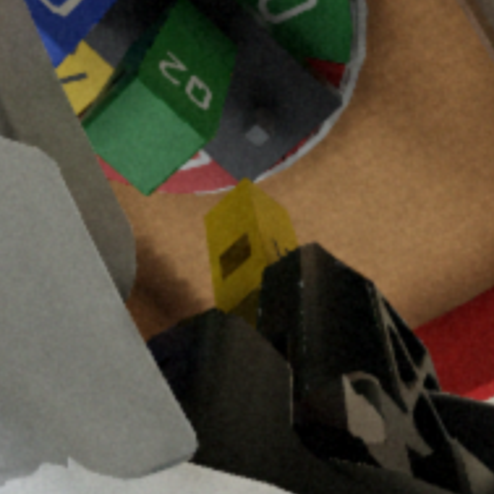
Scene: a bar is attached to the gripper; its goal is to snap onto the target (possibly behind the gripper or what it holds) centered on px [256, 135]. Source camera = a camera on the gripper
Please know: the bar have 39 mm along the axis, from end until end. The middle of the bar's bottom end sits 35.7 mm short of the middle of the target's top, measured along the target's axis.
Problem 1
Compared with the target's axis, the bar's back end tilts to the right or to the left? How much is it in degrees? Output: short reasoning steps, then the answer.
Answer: Leading end at (245, 213)
20 mm back along its center line: (256, 259)
If it were straight, that would be at (238, 264)
The difference has a component of 17.1 px to the right
At about 4.84 px/mm, that's 17.1 / 4.84 = 3.5 mm
Its back end leans asin(3.5 / 20) = 10° that way, so its leading end points to the left
Answer: 10° right
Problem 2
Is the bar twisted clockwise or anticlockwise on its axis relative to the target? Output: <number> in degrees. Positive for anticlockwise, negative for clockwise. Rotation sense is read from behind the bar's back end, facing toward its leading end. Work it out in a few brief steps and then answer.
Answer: Across its leading end, its midline runs from (225, 233) to (267, 193)
Matched to the target, that would run from (225, 233) to (267, 193)
So it's rolled about 0°
Answer: 0
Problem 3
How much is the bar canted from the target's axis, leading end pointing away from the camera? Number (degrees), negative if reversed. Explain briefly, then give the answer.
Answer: Leading end at (245, 213)
20 mm back along its center line: (256, 259)
If it were straight, that would be at (238, 264)
The difference has a component of 5.9 px nearer to the camera
At about 3.81 px/mm, that's 5.9 / 3.81 = 1.5 mm
Its back end leans asin(1.5 / 20) = 4° that way, so its leading end points further from the camera
Answer: 4
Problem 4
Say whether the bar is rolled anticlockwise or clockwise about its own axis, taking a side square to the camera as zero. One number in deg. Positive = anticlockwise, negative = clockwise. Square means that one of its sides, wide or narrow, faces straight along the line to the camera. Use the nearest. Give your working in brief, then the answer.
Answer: Across its leading end, its midline runs from (225, 233) to (267, 193)
Square to the camera, that would run from (216, 220) to (275, 207)
So it's rolled about 35° anticlockwise
Answer: 35
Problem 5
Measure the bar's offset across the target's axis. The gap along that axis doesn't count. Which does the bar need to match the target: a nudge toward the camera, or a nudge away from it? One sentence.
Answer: It needs a nudge toward the camera.
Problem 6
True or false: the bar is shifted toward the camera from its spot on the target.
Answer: False
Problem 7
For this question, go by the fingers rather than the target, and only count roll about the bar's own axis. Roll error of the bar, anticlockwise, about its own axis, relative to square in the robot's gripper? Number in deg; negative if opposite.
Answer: 9
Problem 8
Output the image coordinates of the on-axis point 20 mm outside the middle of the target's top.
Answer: (251, 171)
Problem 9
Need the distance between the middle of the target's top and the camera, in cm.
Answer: 20.4 cm
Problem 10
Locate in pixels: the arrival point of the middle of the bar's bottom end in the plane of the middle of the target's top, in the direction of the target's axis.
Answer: (255, 144)
